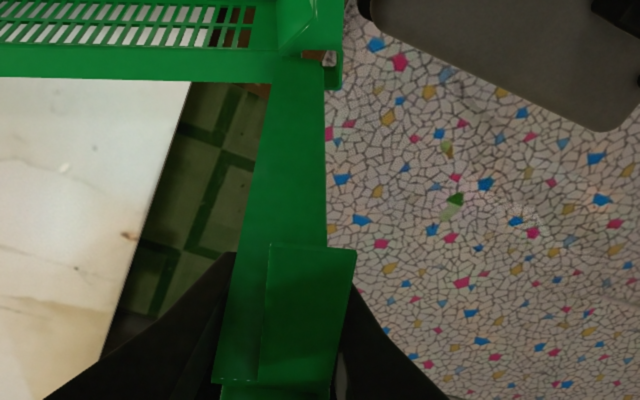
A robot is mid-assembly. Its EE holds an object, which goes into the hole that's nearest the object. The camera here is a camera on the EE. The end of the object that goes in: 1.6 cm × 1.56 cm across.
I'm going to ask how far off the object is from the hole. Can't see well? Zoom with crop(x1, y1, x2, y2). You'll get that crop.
crop(240, 0, 380, 140)
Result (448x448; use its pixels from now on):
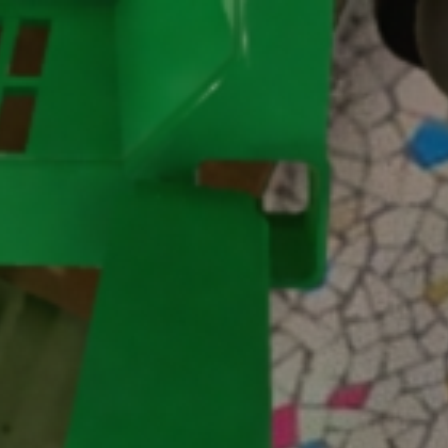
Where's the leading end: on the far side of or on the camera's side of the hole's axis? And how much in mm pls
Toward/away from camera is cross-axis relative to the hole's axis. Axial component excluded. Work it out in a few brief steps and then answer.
Leading end at (189, 242), hole at (256, 221)
Gap along the axis ≈ 2.4 mm
Pushed straight in, it lands at (190, 235)
Its miss has a component of 16.4 px away from the camera
Scale that way ≈ 7.29 px/mm
Offset = 16.4 / 7.29 = 2.2 mm
Answer: far side, 2.2 mm
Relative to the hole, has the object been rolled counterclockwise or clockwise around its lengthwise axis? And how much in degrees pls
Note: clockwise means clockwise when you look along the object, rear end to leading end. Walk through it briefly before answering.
Across its leading end, its midline runs from (130, 235) to (248, 249)
Matched to the hole, that would run from (130, 240) to (249, 244)
So it's rolled about 5° clockwise
Answer: clockwise, 5°
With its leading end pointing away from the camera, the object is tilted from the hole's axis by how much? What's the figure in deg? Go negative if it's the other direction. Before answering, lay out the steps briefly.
If it were straight, the object would be seen about 21° from end-on
It's seen about 20° from end-on
Its rear end leans 21 - 20 = 1° towards the camera, so its leading end points away from the camera
Answer: 1
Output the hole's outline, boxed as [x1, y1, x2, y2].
[194, 159, 320, 280]
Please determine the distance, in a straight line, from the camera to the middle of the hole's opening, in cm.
23.0 cm
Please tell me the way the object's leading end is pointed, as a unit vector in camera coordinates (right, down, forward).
[0.00, -0.55, 0.83]
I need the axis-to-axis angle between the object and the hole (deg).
1°
